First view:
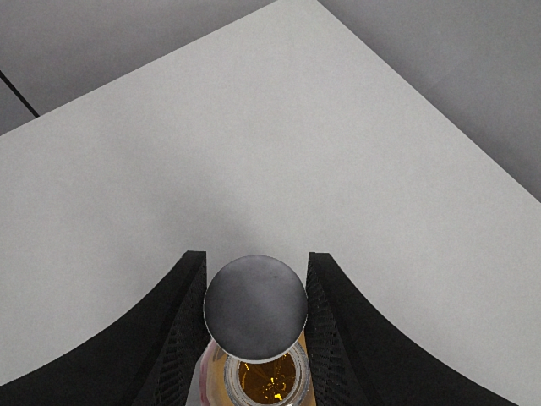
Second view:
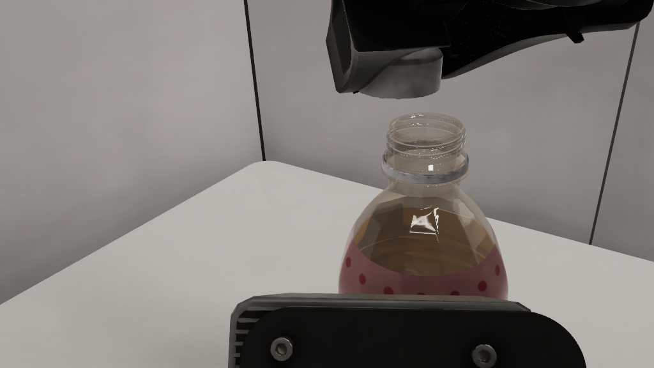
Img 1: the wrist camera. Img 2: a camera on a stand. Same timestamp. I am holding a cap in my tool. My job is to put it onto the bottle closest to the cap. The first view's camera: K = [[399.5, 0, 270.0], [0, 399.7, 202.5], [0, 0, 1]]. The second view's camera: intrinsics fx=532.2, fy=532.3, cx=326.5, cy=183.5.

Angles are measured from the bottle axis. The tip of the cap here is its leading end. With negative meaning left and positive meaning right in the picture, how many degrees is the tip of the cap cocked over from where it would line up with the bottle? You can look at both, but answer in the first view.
-2°

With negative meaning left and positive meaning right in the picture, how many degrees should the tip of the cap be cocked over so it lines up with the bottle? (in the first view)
2°

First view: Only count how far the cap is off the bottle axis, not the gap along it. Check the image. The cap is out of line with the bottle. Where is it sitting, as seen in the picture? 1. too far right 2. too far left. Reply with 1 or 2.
2

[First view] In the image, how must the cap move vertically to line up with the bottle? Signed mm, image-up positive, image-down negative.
-16 mm

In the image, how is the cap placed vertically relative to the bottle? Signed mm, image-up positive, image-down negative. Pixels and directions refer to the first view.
+16 mm
